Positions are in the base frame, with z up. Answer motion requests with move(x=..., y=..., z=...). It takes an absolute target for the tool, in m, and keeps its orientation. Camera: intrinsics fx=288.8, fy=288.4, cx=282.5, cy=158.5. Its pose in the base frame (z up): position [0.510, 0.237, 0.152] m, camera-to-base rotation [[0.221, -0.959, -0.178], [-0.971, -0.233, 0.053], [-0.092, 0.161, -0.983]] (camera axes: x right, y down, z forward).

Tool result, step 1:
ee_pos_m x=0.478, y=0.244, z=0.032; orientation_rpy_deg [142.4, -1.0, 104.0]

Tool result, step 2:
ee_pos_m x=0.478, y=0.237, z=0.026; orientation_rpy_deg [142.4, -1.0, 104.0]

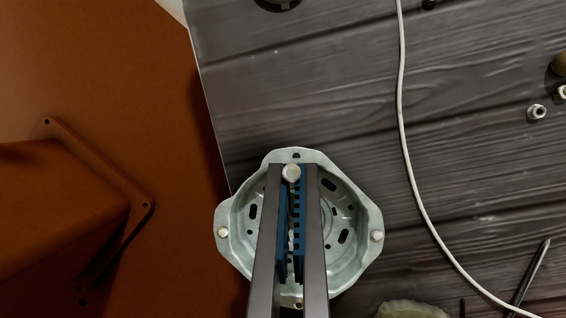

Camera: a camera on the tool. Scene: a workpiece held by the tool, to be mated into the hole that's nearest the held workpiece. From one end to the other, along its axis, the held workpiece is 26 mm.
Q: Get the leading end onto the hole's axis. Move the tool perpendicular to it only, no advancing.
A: move(x=0.478, y=0.237, z=0.026)

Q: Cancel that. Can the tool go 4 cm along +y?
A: move(x=0.478, y=0.277, z=0.026)

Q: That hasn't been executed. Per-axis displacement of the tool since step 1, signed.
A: x=0.000, y=-0.007, z=-0.006

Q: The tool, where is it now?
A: x=0.478, y=0.237, z=0.026
